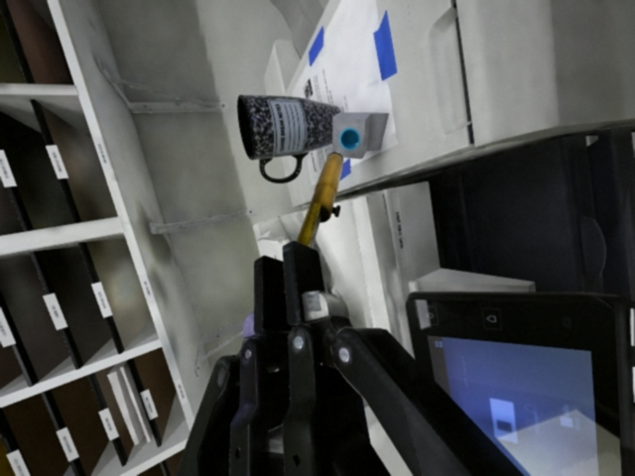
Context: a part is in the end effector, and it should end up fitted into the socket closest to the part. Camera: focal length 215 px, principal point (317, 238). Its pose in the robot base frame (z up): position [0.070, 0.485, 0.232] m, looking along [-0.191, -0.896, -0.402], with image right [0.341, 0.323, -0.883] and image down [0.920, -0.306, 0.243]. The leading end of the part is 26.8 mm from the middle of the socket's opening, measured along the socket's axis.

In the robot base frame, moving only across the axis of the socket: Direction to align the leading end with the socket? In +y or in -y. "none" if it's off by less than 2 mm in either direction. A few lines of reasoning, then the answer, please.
Move right ≈ 7.3 mm, along [0.58, 0.47, -0.66]
Move down in the image ≈ -9.2 mm, along [0.57, -0.82, -0.08]
y: 7.3 × 0.47 + -9.2 × -0.82 = 11.0 mm
Final answer: +y

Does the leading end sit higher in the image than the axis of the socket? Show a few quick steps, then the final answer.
Leading end at (337, 153), socket at (349, 139)
Gap along the axis ≈ 26.8 mm
Pushed straight in, it lands at (343, 146)
Its miss has a component of 7.9 px down in the image
Scale that way ≈ 0.85 px/mm
Offset = 7.9 / 0.85 = 9.3 mm
Final answer: no

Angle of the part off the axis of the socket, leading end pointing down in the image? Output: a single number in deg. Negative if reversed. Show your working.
Leading end at (337, 153)
50 mm back along its center line: (331, 172)
If it were straight, that would be at (322, 170)
The difference has a component of 1.0 px down in the image
At about 0.97 px/mm, that's 1.0 / 0.97 = 1.0 mm
Its back end leans asin(1.0 / 50) = 1° that way, so its leading end points up in the image
Final answer: -1

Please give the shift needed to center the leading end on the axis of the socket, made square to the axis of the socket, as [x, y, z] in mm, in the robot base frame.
[-1.0, 11.0, -4.1]

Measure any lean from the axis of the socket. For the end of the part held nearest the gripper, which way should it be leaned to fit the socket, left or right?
left

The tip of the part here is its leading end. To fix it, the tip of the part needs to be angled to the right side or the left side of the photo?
It needs to be angled to the right side.

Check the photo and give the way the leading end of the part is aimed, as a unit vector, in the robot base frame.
[-0.68, -0.40, -0.61]
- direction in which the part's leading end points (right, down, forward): [0.18, -0.66, 0.73]
